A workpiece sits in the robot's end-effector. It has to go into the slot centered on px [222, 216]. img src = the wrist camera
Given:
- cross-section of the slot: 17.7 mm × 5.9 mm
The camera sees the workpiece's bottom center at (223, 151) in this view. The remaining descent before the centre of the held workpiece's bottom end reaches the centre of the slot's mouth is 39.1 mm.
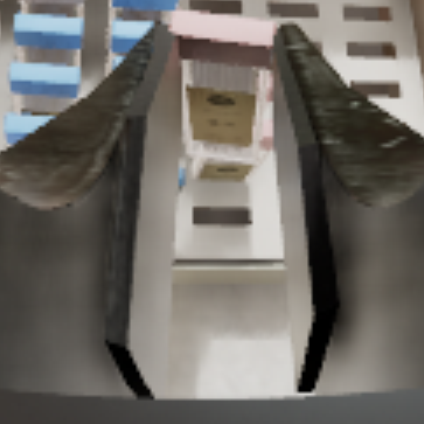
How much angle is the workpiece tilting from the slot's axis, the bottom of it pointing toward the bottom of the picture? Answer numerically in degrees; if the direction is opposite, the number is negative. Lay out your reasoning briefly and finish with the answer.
Bottom at (223, 151)
50 mm back along its center line: (222, 78)
If it were straight, that would be at (266, 76)
The difference has a component of 2.6 px toward the bottom of the picture
At about 4.62 px/mm, that's 2.6 / 4.62 = 0.6 mm
Its upper end leans asin(0.6 / 50) = 1° that way, so its bottom points toward the top of the picture
Answer: -1
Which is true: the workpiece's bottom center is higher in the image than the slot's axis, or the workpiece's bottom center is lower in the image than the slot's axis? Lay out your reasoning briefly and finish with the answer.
Bottom at (223, 151), slot at (222, 216)
Gap along the axis ≈ 39.1 mm
Pushed straight in, it lands at (200, 189)
Its miss has a component of 26.0 px toward the top of the picture
Scale that way ≈ 3.23 px/mm
Offset = 26.0 / 3.23 = 8.0 mm
Answer: higher
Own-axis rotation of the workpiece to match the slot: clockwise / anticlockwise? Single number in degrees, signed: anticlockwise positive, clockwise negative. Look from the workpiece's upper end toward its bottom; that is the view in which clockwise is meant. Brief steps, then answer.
Across its bottom, its midline runs from (187, 146) to (258, 155)
Matched to the slot, that would run from (187, 151) to (259, 150)
So it's rolled about 9° clockwise
Answer: 9
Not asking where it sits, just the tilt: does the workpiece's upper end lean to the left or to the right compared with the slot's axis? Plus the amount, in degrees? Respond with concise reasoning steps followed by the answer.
Bottom at (223, 151)
50 mm back along its center line: (222, 78)
If it were straight, that would be at (266, 76)
The difference has a component of 43.1 px to the left
At about 4.96 px/mm, that's 43.1 / 4.96 = 8.7 mm
Its upper end leans asin(8.7 / 50) = 10° that way, so its bottom points to the right
Answer: left, 10°
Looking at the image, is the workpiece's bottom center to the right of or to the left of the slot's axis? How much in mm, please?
left, 6.5 mm
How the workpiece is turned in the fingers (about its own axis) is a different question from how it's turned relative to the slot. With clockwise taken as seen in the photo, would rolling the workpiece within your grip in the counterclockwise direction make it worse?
No
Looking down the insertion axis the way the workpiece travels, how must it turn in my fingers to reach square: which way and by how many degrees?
Counterclockwise, 8 degrees
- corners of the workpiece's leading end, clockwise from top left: (189, 136), (260, 145), (257, 165), (186, 156)
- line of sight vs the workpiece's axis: 17°
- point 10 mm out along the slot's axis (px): (228, 209)
